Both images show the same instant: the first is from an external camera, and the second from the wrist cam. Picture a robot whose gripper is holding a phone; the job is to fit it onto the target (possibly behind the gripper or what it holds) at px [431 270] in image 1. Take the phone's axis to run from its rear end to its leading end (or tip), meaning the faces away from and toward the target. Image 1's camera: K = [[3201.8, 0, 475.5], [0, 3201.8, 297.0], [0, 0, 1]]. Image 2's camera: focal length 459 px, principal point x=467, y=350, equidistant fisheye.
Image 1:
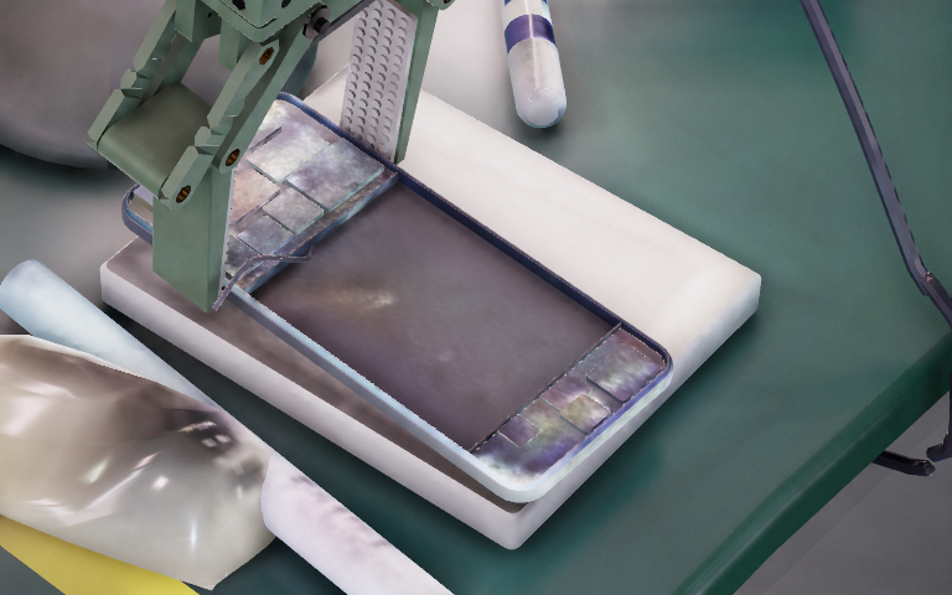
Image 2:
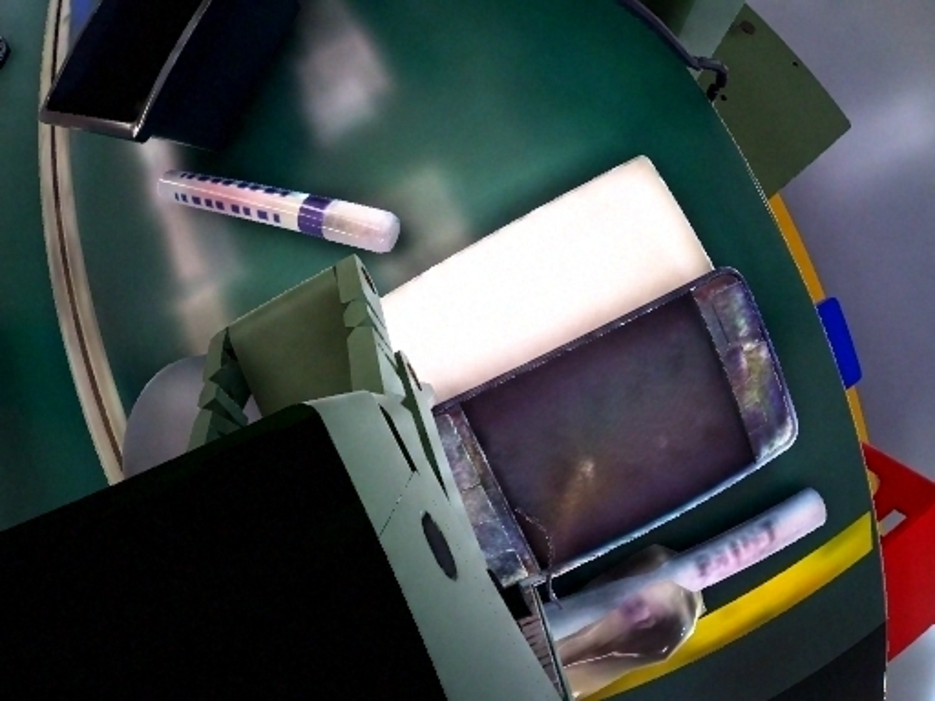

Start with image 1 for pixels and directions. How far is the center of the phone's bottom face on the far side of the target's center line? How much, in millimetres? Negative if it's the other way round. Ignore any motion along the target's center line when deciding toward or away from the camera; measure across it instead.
-16
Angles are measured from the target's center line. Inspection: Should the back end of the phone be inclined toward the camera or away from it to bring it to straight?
The back end should be inclined 2° away from the camera.
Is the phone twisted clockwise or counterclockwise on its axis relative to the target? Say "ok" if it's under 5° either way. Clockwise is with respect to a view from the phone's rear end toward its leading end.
ok
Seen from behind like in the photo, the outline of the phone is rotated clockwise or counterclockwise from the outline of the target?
clockwise
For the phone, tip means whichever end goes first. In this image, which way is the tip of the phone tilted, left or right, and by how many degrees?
Left, 2 degrees
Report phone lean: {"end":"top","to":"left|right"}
{"end":"top","to":"right"}
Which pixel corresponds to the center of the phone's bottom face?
x=392, y=294
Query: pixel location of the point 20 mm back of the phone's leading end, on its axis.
x=395, y=250
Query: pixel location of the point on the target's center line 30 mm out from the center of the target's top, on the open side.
x=433, y=201
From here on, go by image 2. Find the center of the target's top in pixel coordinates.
x=548, y=404
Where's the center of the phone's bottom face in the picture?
x=576, y=454
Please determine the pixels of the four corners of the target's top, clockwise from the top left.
x=287, y=356, x=645, y=151, x=791, y=440, x=443, y=623
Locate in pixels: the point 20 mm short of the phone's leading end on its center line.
x=586, y=468
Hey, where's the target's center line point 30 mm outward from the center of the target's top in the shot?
x=553, y=418
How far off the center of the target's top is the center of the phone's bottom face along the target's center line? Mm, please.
6 mm
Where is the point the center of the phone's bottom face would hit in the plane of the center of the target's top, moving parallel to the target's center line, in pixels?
x=575, y=450
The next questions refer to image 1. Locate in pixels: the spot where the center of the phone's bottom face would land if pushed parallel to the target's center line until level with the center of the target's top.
x=392, y=307
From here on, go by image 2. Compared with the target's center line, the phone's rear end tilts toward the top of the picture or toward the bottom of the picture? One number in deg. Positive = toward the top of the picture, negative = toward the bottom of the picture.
1
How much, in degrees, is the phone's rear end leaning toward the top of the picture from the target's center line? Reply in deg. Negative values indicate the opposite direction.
1
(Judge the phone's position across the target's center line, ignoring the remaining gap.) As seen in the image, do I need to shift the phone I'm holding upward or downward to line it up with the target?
upward
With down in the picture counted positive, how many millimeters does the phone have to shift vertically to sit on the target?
-17 mm
